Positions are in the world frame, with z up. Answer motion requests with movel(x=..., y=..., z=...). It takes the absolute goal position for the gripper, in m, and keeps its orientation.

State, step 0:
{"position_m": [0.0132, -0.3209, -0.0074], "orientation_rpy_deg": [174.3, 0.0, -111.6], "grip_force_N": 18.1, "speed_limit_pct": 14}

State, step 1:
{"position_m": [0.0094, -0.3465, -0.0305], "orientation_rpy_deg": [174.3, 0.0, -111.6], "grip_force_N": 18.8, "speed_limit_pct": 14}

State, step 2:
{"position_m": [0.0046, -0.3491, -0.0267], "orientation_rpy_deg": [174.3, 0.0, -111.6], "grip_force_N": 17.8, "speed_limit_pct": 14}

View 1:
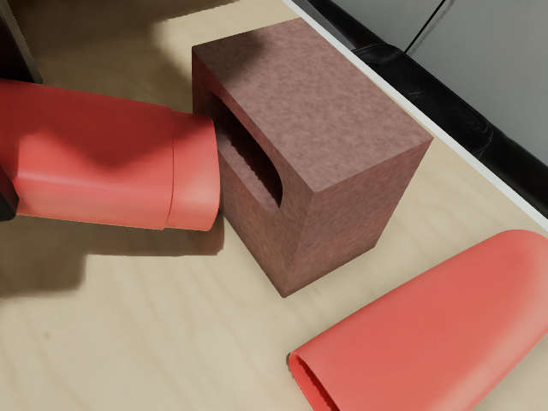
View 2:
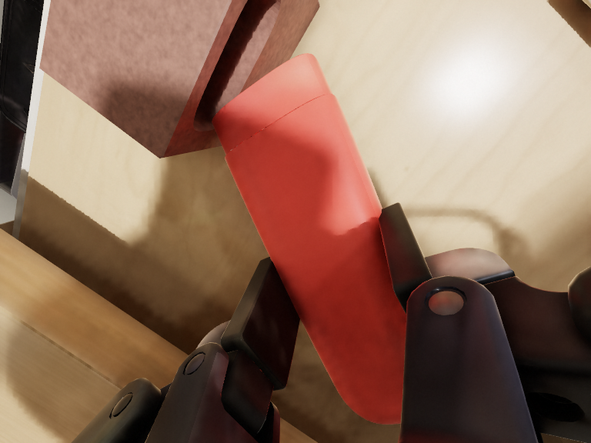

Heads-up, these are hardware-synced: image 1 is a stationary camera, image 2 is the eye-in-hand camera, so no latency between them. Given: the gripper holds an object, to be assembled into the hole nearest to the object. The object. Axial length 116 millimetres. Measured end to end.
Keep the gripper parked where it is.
movel(x=0.0046, y=-0.3491, z=-0.0267)

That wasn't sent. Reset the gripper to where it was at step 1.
movel(x=0.0094, y=-0.3465, z=-0.0305)
